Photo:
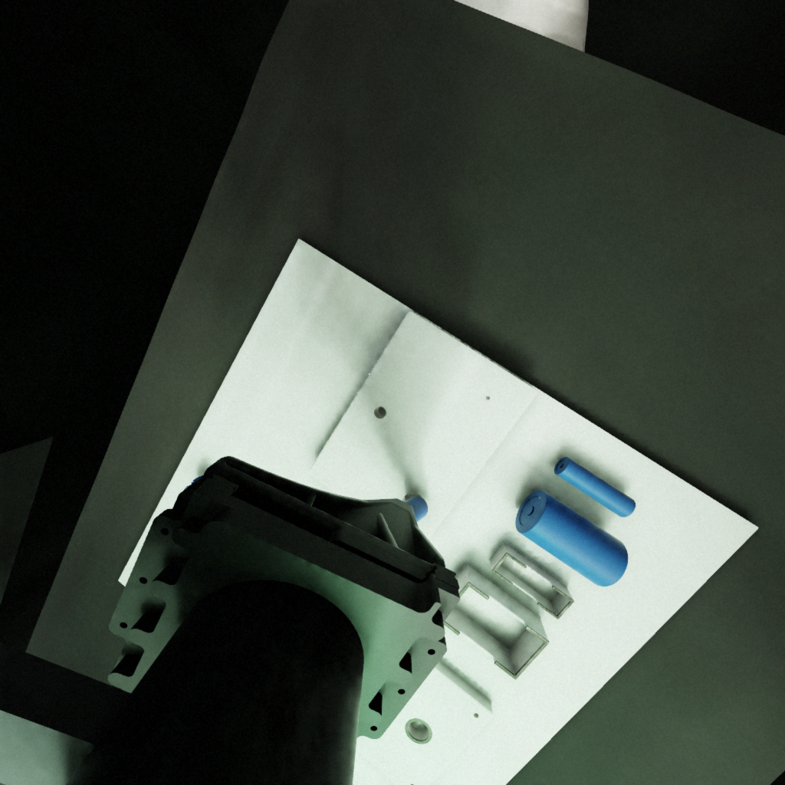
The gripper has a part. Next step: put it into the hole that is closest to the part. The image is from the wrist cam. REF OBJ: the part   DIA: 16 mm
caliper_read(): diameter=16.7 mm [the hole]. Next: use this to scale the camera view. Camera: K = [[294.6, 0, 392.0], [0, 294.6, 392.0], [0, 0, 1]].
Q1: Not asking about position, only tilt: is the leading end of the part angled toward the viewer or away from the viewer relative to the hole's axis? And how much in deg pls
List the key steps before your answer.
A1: Leading end at (418, 507)
10 mm back along its center line: (412, 510)
If it were straight, that would be at (416, 513)
The difference has a component of 0.8 px toward the viewer
At about 1.35 px/mm, that's 0.8 / 1.35 = 0.6 mm
Its back end leans asin(0.6 / 10) = 3° that way, so its leading end points away from the viewer
Answer: Away, 3°

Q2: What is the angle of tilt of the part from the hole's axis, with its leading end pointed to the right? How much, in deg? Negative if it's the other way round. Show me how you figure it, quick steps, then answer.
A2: Leading end at (418, 507)
10 mm back along its center line: (412, 510)
If it were straight, that would be at (416, 513)
The difference has a component of 4.9 px to the left
At about 1.45 px/mm, that's 4.9 / 1.45 = 3.4 mm
Its back end leans asin(3.4 / 10) = 20° that way, so its leading end points to the right
Answer: 20

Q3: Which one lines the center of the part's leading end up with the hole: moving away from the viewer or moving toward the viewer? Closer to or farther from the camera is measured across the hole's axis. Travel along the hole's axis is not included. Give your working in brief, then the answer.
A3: Leading end at (418, 507), hole at (412, 503)
Gap along the axis ≈ 5.2 mm
Pushed straight in, it lands at (418, 504)
Its miss has a component of 1.5 px toward the viewer
Scale that way ≈ 1.27 px/mm
Offset = 1.5 / 1.27 = 1.2 mm
Answer: Away
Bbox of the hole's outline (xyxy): [401, 492, 424, 514]
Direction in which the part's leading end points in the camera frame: [0.49, 0.08, 0.87]
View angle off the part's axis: 29°
